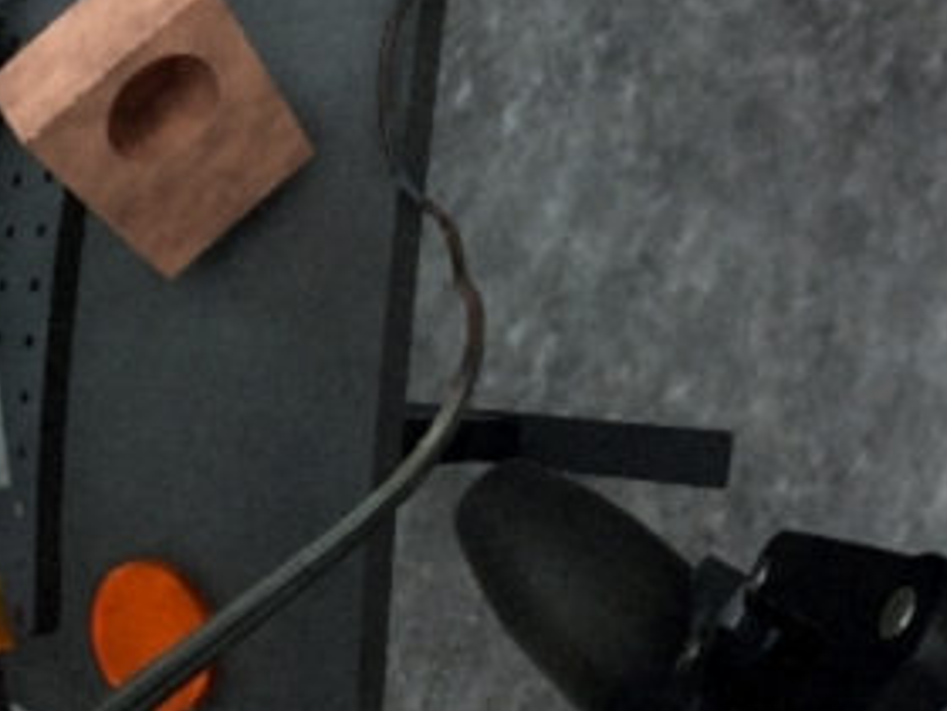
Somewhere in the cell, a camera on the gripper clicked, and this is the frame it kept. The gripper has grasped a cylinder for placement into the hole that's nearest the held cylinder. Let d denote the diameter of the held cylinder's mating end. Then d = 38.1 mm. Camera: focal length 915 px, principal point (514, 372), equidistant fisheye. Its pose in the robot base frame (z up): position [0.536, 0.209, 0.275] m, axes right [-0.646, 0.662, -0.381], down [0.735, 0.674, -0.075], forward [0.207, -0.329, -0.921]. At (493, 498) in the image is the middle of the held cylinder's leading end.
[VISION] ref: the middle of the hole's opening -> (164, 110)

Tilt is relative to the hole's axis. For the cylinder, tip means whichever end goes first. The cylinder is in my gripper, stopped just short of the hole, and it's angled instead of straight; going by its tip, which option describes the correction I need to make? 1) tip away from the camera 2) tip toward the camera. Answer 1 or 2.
2

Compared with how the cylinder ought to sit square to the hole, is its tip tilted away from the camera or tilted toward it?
Away from the camera

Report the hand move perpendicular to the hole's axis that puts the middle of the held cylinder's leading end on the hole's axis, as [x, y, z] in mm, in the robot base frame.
[-2.9, 0.0, -1.1]

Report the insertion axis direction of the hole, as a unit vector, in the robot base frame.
[0.00, -1.00, 0.00]

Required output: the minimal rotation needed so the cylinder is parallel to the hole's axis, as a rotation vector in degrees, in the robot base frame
[-17, 0, -7]

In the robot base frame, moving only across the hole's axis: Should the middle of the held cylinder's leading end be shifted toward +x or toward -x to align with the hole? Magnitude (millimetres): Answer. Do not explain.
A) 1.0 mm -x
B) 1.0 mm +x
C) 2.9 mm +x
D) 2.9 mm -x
D

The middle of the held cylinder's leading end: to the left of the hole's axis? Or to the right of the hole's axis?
Left

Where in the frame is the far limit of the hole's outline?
(192, 143)

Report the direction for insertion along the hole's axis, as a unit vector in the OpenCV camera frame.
[-0.66, -0.67, 0.33]

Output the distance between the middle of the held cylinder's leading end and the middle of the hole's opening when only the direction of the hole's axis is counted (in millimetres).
163.3

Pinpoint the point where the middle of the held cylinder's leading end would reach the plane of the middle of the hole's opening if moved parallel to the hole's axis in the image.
(156, 116)
